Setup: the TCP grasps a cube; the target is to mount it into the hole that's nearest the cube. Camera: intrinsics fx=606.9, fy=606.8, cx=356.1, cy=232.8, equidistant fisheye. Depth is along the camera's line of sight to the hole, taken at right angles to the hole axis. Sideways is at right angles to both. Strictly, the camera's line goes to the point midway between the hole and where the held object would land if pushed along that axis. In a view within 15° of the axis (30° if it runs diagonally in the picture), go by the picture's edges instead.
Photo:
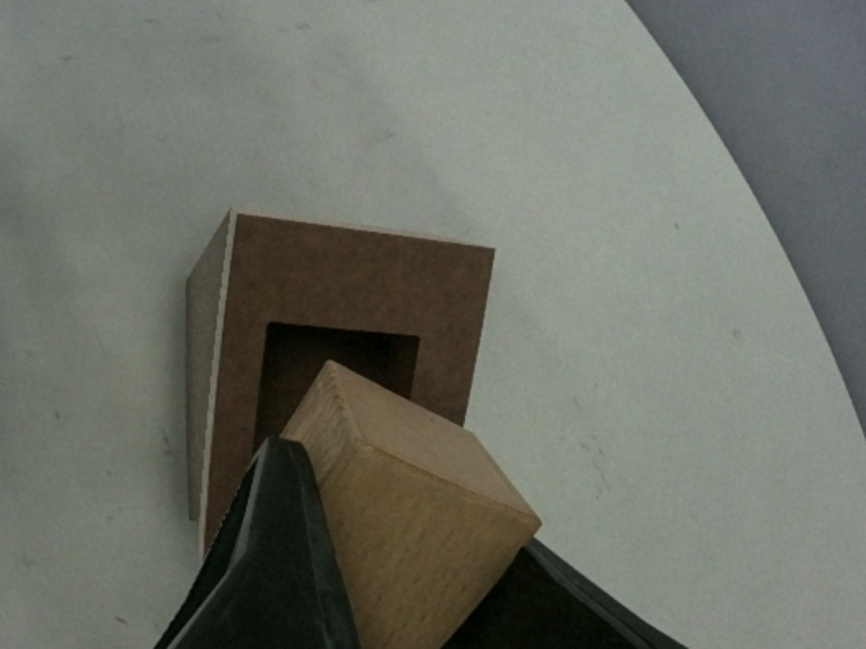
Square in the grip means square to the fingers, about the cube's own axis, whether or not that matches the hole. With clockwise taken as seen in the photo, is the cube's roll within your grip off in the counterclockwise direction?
No

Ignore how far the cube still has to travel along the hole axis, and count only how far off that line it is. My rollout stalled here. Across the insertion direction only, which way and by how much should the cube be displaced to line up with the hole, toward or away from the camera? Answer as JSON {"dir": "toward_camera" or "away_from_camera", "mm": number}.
{"dir": "toward_camera", "mm": 2.9}

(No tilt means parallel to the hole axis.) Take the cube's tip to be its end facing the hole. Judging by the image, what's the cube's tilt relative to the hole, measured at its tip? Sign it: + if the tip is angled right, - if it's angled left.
6°

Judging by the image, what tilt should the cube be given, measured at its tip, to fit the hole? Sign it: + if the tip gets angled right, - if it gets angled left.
-6°

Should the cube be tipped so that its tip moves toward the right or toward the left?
Its tip should move toward the left.

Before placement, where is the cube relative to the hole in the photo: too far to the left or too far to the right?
It's too far to the left.

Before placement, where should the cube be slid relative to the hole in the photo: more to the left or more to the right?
It should be slid more to the right.

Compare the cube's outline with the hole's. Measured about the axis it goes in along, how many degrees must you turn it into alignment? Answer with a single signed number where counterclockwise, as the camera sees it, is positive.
+23 degrees

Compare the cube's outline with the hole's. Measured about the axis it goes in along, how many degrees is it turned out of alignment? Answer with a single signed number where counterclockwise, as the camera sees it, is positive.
-23 degrees

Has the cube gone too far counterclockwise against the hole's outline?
No
